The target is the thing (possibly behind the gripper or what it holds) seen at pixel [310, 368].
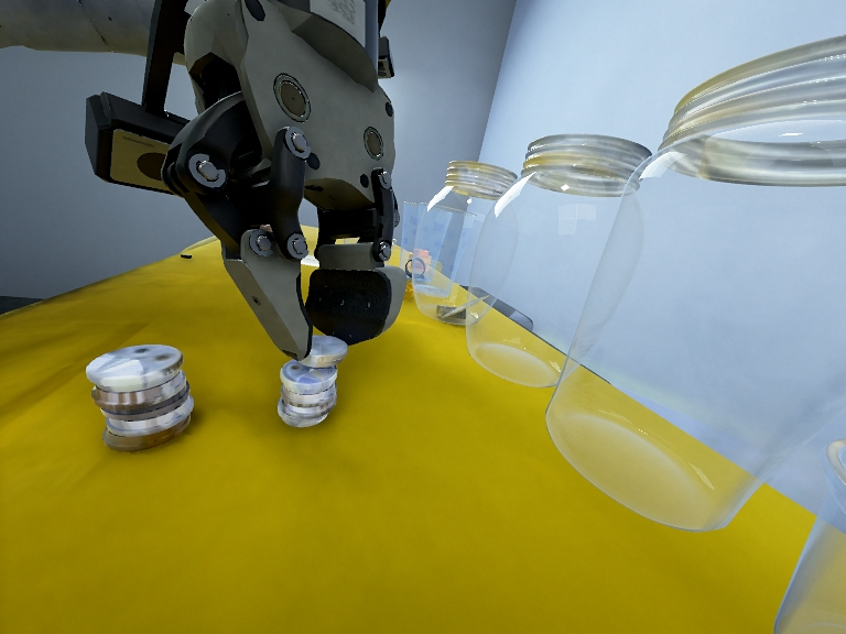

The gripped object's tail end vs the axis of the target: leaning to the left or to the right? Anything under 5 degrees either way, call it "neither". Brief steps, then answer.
Lower end at x=320, y=356
10 mm back along its center line: x=321, y=338
If it were straight, that would be at x=321, y=338
The difference has a component of 0.1 px to the right
At about 2.18 px/mm, that's 0.1 / 2.18 = 0.0 mm
Its tail end leans asin(0.0 / 10) = 0° that way
Final answer: neither
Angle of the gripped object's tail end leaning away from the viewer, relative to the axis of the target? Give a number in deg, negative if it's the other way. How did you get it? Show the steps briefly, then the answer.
If it were straight, the gripped object would be seen about 60° from end-on
It's seen about 64° from end-on
Its tail end leans 64 - 60 = 4° away from the viewer, so its lower end points toward the viewer
Final answer: 4
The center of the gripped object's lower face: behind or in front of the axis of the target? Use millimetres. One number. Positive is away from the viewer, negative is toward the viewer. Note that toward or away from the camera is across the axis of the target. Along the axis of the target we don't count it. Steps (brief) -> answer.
Lower end at x=320, y=356, target at x=310, y=368
Gap along the axis ≈ 4.9 mm
Pushed straight on, it lands at x=319, y=365
Its miss has a component of 3.5 px away from the viewer
Scale that way ≈ 1.08 px/mm
Offset = 3.5 / 1.08 = 3.2 mm
Final answer: 3.2
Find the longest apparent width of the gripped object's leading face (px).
50
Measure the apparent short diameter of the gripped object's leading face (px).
21
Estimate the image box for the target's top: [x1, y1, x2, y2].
[280, 355, 337, 384]
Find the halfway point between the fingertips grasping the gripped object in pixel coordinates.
x=321, y=357
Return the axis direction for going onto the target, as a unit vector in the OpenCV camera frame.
[-0.20, 0.92, 0.33]
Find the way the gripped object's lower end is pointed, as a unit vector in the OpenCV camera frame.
[-0.18, 0.94, 0.28]
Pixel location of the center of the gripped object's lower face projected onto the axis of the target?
x=310, y=359
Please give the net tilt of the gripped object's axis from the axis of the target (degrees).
3
